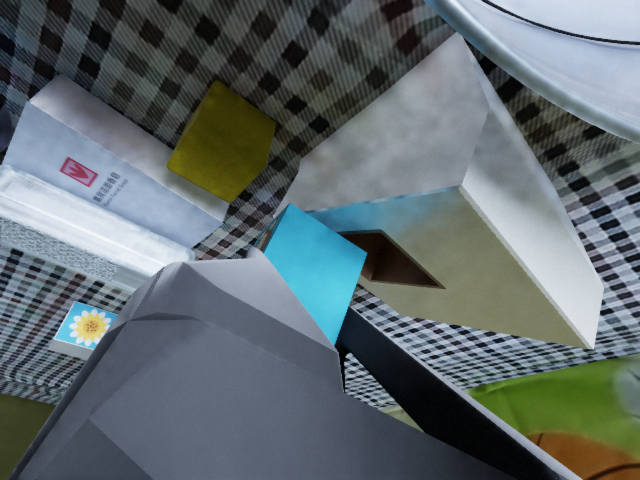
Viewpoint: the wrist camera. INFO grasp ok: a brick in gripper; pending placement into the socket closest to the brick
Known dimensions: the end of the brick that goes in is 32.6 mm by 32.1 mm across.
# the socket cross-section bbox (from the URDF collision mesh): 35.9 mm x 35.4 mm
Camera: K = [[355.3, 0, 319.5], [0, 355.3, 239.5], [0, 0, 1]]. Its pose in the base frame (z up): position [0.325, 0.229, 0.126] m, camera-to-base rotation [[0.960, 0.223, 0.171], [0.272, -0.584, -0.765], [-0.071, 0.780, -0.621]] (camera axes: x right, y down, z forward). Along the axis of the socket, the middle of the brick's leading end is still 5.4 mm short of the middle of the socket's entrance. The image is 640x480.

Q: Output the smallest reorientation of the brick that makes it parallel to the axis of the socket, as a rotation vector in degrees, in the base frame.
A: [8, -2, 2]
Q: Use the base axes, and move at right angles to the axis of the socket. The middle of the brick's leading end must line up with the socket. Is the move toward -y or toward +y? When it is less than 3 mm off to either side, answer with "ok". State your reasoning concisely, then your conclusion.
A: Move to the right ≈ 24.5 mm, along [0.95, 0.05, 0.31]
Move away from the viewer ≈ 2.6 mm, along [0.15, -0.94, -0.31]
y: 24.5 × 0.05 + 2.6 × -0.94 = -1.2 mm
Answer: ok
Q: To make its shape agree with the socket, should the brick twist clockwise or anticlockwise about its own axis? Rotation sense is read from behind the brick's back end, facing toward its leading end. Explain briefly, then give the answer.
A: Across its leading end, its midline runs from [272, 219] to [345, 264]
Matched to the socket, that would run from [278, 215] to [338, 266]
So it's rolled about 17° anticlockwise
Answer: Clockwise
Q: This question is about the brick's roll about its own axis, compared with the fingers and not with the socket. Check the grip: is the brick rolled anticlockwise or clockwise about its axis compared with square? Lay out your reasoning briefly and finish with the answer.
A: Across its leading end, its midline runs from [272, 219] to [345, 264]
Square in the fingers, that would run from [274, 217] to [343, 265]
So it's rolled about 6° anticlockwise
Answer: Anticlockwise
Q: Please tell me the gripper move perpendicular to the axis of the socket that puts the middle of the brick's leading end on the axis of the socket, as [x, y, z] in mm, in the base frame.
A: [23.7, -1.2, 6.8]
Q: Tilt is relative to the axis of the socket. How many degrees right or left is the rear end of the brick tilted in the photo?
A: 2° right.
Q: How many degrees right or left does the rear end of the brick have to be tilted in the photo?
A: 2° left.
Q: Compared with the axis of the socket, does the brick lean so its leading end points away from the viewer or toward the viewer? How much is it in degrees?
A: Away, 9°
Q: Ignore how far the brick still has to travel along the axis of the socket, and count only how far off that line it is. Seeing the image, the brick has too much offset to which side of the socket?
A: The left
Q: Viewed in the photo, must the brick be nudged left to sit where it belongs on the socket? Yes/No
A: No
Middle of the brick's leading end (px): [310, 242]
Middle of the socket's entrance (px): [374, 260]
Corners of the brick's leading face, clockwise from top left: [288, 201], [368, 252], [326, 273], [260, 233]
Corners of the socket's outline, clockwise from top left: [314, 236], [380, 231], [439, 286], [370, 280]
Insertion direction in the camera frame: [0.42, -0.84, 0.34]
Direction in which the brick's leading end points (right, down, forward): [0.37, -0.80, 0.48]
